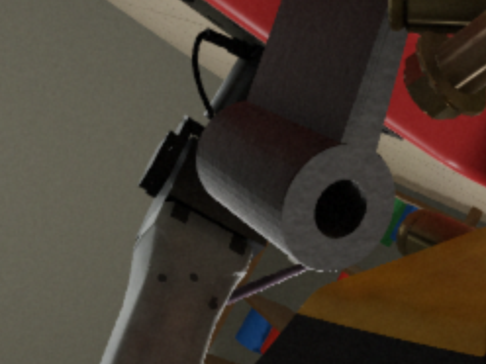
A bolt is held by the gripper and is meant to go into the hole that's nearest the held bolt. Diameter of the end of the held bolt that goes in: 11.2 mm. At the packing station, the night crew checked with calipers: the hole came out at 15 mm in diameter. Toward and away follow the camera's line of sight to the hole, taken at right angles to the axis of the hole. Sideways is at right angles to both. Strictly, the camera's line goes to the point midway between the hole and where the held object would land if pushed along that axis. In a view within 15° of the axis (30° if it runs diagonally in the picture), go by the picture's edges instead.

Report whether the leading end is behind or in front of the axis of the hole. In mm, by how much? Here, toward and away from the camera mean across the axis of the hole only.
4.2 mm in front
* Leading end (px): (415, 233)
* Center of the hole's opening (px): (341, 209)
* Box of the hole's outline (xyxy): [314, 179, 366, 238]
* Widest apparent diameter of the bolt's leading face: 52 px
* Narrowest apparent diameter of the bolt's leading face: 38 px
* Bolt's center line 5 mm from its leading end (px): (431, 240)
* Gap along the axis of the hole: 30.9 mm
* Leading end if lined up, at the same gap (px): (420, 253)
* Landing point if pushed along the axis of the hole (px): (335, 191)
